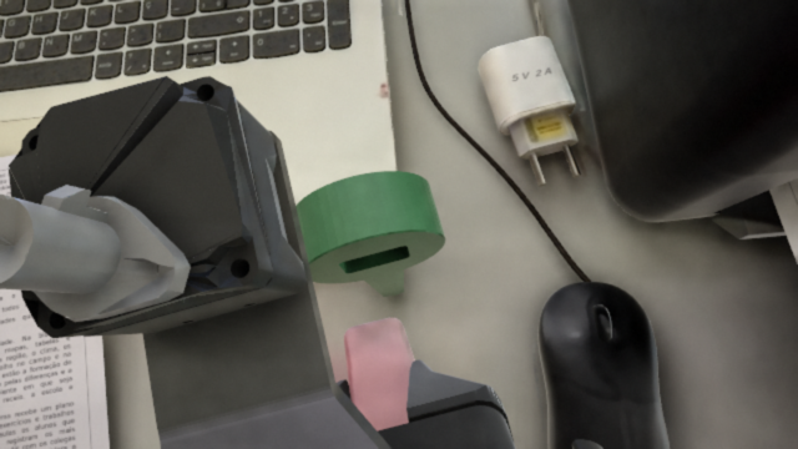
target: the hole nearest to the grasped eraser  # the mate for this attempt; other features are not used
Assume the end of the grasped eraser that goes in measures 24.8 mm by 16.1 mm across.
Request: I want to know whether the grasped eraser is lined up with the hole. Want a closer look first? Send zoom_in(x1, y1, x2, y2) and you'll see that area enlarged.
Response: zoom_in(200, 139, 510, 449)
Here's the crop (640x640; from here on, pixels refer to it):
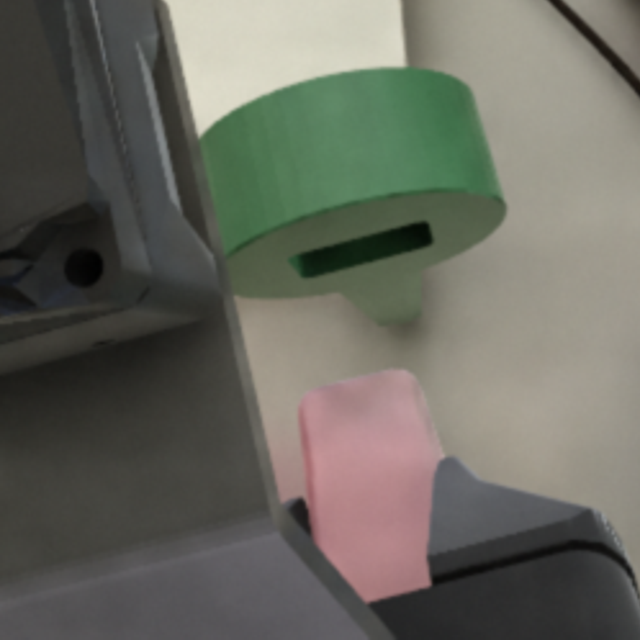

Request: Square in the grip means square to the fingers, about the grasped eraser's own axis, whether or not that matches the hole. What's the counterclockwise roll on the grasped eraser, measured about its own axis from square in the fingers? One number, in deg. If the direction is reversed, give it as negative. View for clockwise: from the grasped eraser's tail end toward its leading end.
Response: -5

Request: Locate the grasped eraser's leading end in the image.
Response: [356, 381]

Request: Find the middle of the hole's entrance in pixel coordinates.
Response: [363, 251]

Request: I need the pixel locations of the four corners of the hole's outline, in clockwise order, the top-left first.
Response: [284, 257], [427, 219], [434, 244], [303, 280]

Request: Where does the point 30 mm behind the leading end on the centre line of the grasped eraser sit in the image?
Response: [394, 548]

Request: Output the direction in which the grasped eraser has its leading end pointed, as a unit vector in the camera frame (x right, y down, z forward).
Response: [-0.24, -0.92, 0.31]

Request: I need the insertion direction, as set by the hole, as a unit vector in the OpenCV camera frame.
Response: [-0.24, -0.91, 0.33]

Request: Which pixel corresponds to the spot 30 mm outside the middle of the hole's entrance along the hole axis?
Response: [400, 403]

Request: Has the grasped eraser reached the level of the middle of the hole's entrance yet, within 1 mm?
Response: No

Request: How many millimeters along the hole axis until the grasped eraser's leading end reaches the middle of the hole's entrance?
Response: 24.2 mm

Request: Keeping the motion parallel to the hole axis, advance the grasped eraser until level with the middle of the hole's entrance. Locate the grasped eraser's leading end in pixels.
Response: [327, 258]

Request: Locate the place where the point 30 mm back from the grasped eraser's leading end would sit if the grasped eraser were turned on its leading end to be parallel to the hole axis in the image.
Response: [394, 548]

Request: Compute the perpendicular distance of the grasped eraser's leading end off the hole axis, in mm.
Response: 7.0 mm
